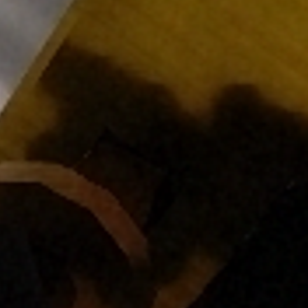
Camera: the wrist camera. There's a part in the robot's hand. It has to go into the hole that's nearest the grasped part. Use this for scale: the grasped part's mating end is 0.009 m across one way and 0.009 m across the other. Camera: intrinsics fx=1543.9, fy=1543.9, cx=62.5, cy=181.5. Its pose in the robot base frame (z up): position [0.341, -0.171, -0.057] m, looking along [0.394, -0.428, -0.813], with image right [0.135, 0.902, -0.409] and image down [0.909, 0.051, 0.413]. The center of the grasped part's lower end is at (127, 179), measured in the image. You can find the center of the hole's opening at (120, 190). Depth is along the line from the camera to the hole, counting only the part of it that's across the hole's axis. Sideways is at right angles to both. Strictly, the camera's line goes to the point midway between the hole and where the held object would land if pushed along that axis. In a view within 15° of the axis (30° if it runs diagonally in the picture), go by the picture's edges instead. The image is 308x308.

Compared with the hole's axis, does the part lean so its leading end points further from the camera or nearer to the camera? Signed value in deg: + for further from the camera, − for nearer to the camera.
0
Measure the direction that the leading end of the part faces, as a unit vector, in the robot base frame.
[0.00, 0.00, -1.00]
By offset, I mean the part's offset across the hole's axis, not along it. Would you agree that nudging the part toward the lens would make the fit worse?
Yes
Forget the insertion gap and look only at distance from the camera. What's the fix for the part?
Move it away from the camera.
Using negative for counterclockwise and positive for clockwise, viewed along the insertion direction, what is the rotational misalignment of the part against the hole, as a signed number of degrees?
-13°
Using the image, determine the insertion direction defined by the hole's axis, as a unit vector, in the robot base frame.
[0.00, 0.00, -1.00]
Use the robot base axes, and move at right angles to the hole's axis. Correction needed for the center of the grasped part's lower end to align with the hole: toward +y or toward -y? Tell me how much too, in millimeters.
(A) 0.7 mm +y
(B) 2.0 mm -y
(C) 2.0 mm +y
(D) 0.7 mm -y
B
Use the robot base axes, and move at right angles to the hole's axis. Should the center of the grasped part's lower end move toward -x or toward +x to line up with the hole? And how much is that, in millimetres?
+x, 2.5 mm
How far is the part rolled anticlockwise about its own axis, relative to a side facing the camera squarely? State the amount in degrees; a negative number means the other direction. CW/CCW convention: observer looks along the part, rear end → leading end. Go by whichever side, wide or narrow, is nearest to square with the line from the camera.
17
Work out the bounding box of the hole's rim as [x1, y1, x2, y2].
[65, 133, 177, 245]
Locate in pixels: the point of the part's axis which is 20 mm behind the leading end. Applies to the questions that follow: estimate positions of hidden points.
(58, 254)
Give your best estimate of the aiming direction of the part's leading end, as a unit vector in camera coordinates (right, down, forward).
[0.41, -0.41, 0.81]
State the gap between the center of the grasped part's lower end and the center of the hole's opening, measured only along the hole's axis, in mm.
1.8 mm
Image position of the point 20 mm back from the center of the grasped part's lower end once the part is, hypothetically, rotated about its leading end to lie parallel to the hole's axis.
(59, 254)
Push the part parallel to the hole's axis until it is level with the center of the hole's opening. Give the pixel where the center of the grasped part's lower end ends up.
(133, 172)
